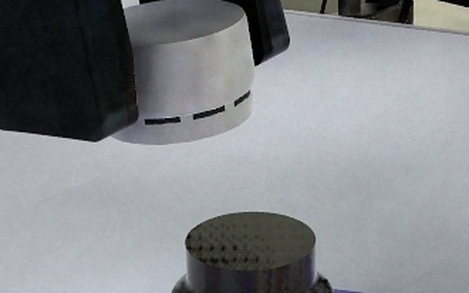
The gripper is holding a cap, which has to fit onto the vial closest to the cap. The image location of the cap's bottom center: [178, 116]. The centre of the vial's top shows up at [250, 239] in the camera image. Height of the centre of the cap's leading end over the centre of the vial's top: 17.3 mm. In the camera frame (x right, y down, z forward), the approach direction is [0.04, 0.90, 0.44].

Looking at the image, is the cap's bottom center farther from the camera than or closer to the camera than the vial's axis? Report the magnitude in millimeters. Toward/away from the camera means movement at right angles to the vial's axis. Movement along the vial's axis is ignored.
farther, 3.5 mm
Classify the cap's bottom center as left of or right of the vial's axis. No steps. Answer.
left
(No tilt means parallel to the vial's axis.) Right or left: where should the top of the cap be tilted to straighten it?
right
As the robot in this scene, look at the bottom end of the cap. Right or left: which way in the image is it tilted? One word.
right
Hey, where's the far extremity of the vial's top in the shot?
[247, 211]
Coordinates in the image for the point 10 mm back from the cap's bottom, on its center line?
[168, 45]
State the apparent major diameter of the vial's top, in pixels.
131 px
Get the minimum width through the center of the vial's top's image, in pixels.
58 px
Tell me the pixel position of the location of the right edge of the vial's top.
[316, 236]
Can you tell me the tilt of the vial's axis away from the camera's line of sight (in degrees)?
64°
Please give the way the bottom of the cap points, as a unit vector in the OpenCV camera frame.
[0.11, 0.90, 0.43]
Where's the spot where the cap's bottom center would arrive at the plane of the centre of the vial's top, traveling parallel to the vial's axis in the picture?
[185, 231]
